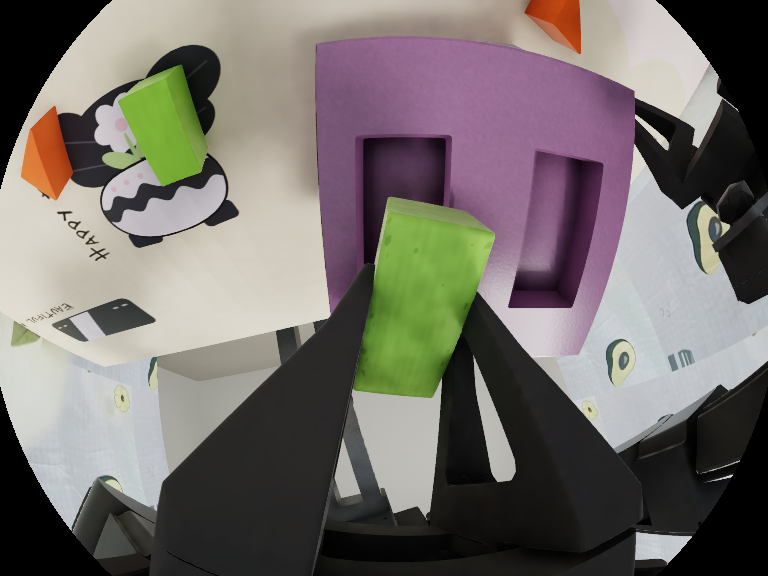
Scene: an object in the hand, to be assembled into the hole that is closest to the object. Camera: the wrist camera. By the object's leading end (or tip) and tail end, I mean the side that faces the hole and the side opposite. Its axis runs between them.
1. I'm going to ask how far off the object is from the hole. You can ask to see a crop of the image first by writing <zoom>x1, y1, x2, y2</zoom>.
<zoom>250, 50, 610, 410</zoom>
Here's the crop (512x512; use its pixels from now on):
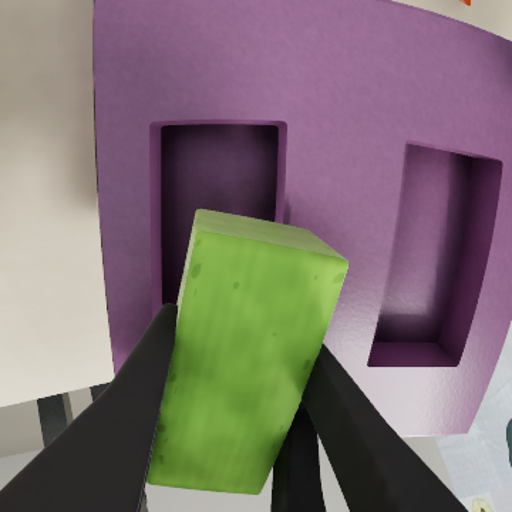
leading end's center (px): (225, 332)
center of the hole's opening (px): (214, 249)
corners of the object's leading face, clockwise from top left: (192, 204), (309, 229), (248, 428), (155, 415)
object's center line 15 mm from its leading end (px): (229, 361)
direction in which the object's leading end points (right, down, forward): [0.01, -0.46, 0.89]
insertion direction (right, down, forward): [0.09, -0.46, 0.88]
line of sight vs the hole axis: 15°
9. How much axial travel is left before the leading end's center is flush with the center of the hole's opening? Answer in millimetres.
Can't tell exactly from nearly end-on: roughly 1 to 12 mm. A side view would help.
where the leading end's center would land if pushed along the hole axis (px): (225, 320)
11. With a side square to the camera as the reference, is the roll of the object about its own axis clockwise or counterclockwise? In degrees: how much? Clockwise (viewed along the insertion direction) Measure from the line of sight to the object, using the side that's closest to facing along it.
20° clockwise
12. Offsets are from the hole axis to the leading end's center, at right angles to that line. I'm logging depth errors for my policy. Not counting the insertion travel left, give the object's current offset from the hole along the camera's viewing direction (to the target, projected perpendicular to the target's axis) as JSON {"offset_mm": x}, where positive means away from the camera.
{"offset_mm": 19.6}
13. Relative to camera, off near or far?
Far
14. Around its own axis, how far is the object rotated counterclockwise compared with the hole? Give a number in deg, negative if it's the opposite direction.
-10
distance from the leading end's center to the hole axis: 20.0 mm
